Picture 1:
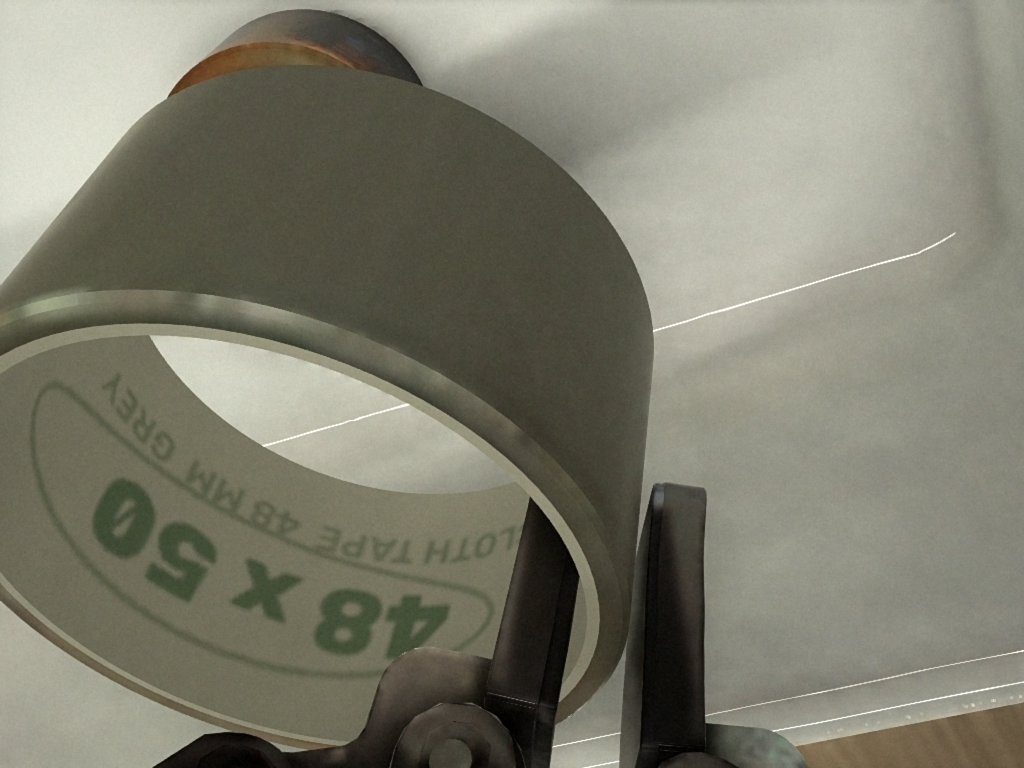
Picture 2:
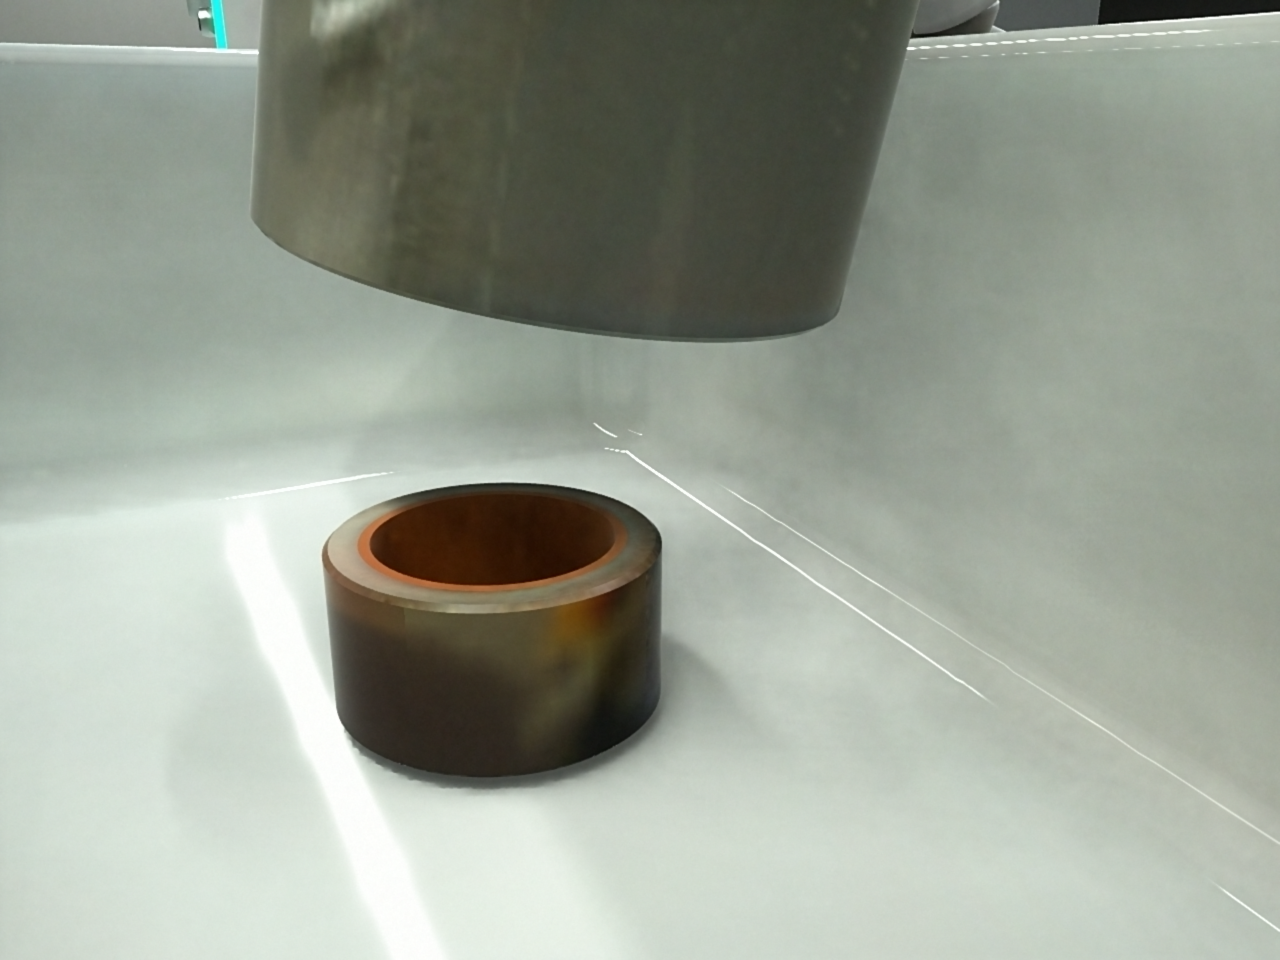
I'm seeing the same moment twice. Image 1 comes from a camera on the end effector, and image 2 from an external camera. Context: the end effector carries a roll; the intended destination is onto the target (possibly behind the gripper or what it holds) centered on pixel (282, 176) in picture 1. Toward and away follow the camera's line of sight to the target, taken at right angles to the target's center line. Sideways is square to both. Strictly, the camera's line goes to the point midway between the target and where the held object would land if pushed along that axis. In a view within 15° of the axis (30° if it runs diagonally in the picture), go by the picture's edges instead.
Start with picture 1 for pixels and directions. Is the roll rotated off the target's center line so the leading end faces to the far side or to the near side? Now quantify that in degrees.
Near side, 11°
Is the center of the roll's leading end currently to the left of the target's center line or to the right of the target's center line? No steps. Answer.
Right
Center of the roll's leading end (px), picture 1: (370, 326)
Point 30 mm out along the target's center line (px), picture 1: (232, 248)
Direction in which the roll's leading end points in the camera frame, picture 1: [0.16, -0.68, 0.72]
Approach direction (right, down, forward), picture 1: [0.08, -0.54, 0.84]
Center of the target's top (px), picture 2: (492, 535)
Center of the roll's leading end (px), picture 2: (556, 251)
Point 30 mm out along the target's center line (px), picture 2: (483, 324)
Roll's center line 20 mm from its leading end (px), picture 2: (578, 113)
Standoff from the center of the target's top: 36.7 mm
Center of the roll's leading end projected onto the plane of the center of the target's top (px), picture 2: (561, 483)
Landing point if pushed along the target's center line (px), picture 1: (409, 227)
